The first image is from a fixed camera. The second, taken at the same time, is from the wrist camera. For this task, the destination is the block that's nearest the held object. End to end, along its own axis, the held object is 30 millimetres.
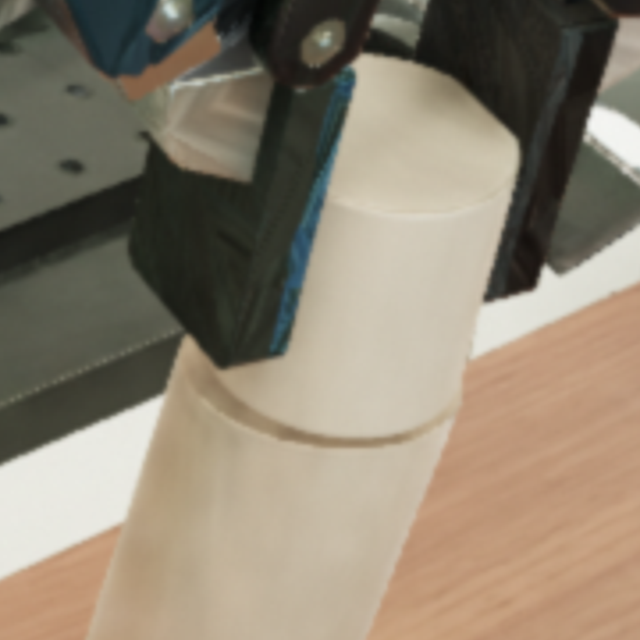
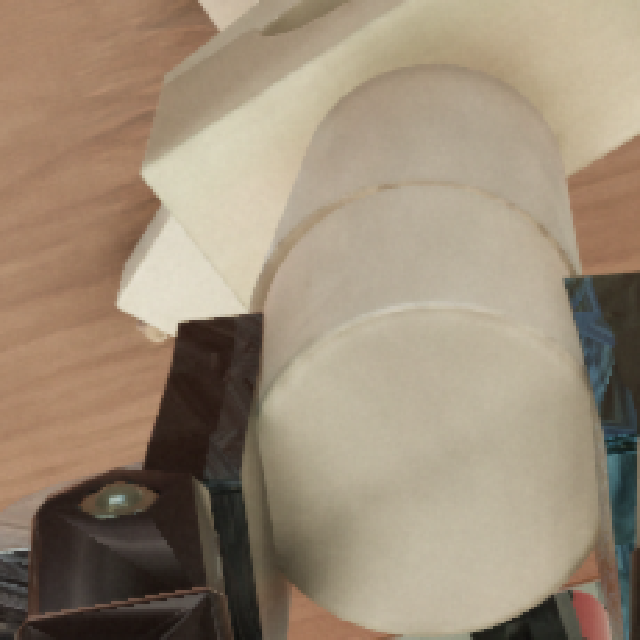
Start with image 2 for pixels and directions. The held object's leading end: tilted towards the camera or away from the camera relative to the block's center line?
Away

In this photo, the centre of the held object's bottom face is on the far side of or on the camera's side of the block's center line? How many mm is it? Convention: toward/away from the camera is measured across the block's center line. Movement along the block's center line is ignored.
Camera's side, 1.8 mm
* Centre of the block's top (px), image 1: [321, 366]
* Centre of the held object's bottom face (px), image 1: [330, 355]
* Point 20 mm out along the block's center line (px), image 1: [347, 208]
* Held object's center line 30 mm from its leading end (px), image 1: [385, 128]
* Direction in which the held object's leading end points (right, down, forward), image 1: [-0.15, 0.76, 0.64]
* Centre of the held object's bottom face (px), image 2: [421, 334]
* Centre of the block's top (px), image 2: [418, 339]
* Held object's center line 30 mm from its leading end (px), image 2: [431, 478]
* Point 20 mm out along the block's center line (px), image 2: [423, 451]
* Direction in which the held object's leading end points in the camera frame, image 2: [-0.02, -0.33, 0.94]
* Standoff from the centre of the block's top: 2.6 mm
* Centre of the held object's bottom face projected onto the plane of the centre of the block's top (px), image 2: [420, 321]
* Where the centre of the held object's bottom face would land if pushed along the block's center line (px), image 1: [327, 375]
